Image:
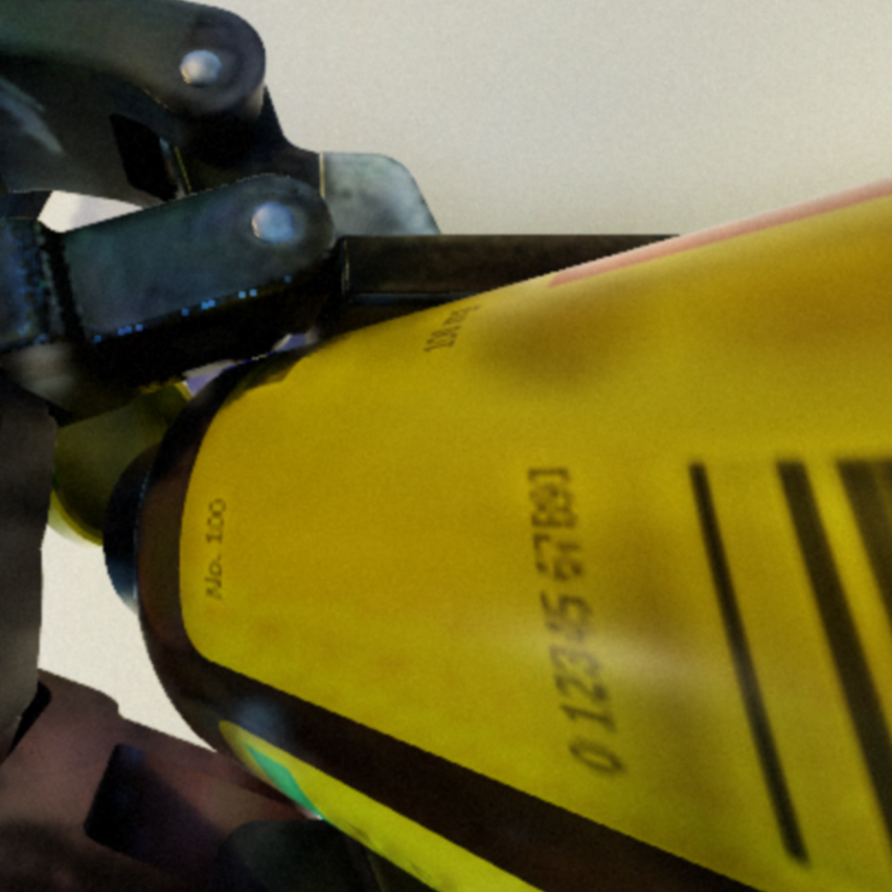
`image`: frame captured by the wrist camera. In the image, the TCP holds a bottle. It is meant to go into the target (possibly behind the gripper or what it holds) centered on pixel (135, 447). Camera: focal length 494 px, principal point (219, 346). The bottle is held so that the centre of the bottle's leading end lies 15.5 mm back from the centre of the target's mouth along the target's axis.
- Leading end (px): (183, 527)
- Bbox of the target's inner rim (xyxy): [52, 365, 201, 536]
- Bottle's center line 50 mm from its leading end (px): (474, 555)
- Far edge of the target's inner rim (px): (202, 446)
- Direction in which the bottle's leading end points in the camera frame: [-0.63, 0.22, 0.75]
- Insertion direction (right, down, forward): [-0.64, 0.24, 0.73]
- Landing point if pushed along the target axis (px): (137, 524)
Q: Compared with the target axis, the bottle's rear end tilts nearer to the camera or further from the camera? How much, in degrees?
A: Nearer, 1°
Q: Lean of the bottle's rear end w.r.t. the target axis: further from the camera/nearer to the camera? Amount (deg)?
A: Nearer, 1°
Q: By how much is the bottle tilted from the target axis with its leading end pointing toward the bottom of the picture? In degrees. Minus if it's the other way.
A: -1
